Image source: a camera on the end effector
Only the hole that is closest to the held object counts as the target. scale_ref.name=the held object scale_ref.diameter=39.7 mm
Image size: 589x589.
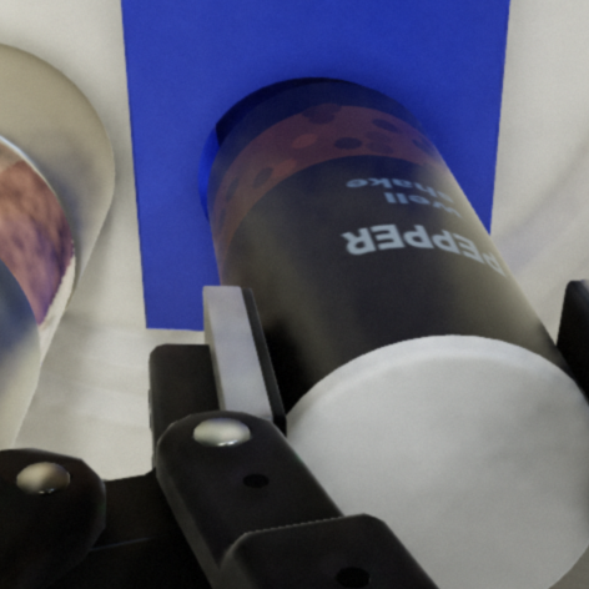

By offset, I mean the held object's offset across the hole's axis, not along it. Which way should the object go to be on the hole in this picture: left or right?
left
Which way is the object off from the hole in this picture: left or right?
right
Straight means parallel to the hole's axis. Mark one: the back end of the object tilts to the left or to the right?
right
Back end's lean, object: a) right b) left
a
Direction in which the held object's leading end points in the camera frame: [-0.03, -0.45, 0.89]
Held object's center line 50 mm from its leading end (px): (377, 338)
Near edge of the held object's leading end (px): (336, 80)
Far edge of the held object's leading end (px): (310, 294)
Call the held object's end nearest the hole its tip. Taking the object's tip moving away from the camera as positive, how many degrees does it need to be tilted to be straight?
-7°
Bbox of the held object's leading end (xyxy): [206, 80, 438, 294]
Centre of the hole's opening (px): (316, 187)
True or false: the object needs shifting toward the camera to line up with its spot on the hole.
False
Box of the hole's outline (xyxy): [198, 77, 438, 287]
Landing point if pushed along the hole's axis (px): (325, 170)
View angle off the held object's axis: 25 degrees
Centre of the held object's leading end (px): (322, 191)
